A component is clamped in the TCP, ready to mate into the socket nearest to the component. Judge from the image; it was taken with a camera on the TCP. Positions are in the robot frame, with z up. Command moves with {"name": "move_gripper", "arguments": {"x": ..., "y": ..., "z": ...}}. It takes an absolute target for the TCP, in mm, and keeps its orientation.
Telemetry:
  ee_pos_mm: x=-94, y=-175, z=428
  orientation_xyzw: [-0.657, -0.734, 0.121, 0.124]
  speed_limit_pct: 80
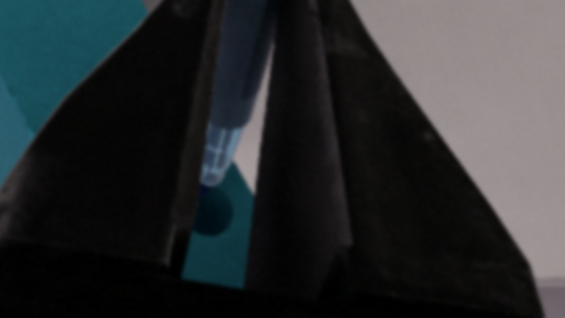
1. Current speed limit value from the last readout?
80%

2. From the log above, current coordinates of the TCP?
x=-94, y=-175, z=428
